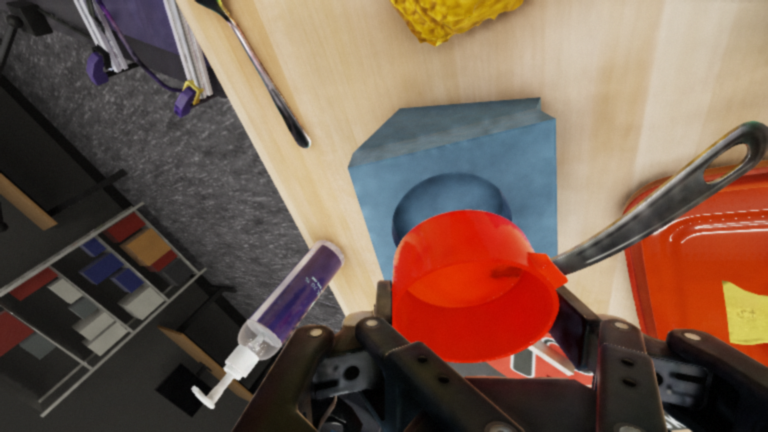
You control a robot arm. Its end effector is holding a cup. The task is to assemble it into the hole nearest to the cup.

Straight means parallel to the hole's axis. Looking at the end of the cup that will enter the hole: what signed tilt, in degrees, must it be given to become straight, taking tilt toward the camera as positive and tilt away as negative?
-7.1°
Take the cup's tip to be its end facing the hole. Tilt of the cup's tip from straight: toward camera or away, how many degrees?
Toward, 7.1°
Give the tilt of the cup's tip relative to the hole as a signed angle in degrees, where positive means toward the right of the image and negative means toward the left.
+2.7°
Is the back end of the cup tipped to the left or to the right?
left
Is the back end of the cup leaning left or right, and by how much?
Left, 2.7°
